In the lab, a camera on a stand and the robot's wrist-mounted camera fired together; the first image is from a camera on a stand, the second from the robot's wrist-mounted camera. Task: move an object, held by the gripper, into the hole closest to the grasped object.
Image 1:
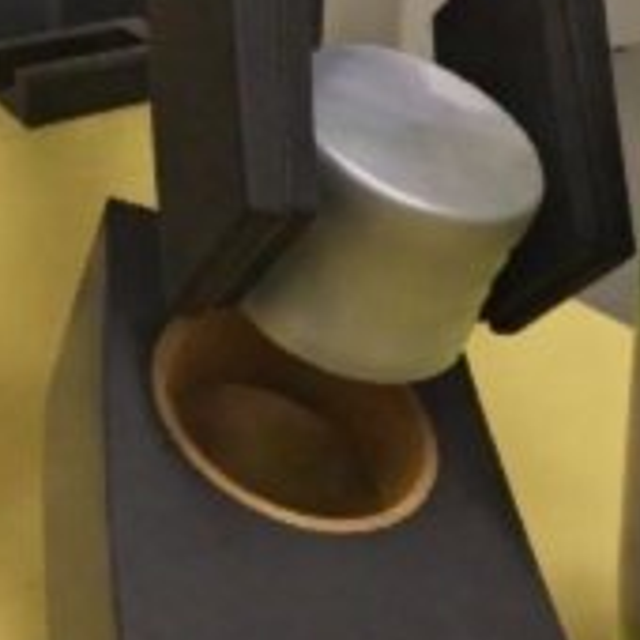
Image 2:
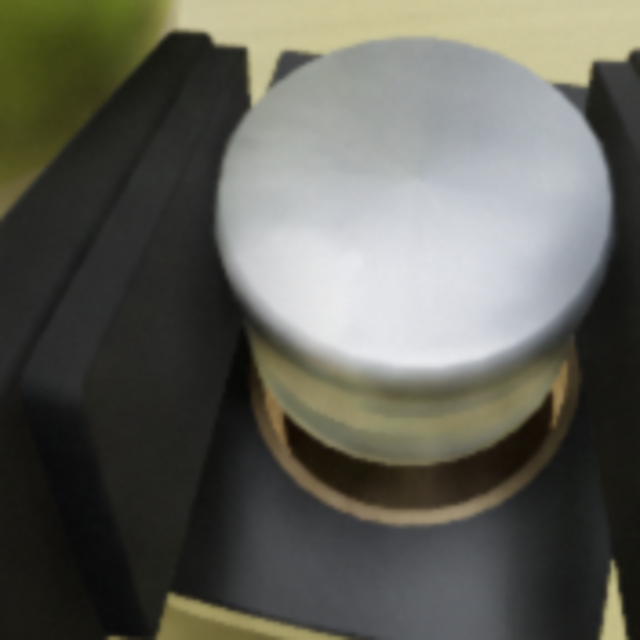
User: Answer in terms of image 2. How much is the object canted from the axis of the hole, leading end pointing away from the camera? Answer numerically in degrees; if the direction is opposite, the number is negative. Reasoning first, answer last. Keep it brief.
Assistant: If it were straight, the object would be seen about 25° from end-on
It's seen about 25° from end-on
Its rear end leans 25 - 25 = 0°
=> 0

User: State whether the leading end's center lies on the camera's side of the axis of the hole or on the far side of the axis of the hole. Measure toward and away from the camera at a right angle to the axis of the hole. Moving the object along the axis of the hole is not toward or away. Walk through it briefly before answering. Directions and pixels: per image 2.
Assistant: Image 2: leading end at (409, 315), hole at (414, 363)
Image 1: leading end at (343, 292), hole at (298, 406)
Let g be the gap along the axis, d the offset away from image 2's camera, and s the offset to the right in image 2
s ≈ -0.1 mm
In image 2 it looks 4.4 mm out along the axis: 0.38 g + 0.93 d = 4.4
In image 1 it looks 12.9 mm out along the axis: 0.77 g - 0.48 d - 0.42 s = 12.9
Solving: g = 15.7 mm, d = -1.7 mm
=> camera's side
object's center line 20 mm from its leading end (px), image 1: (411, 141)
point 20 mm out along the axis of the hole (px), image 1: (364, 273)
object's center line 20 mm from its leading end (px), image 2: (415, 197)
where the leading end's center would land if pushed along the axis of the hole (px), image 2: (414, 377)
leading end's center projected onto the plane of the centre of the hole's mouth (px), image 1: (293, 395)
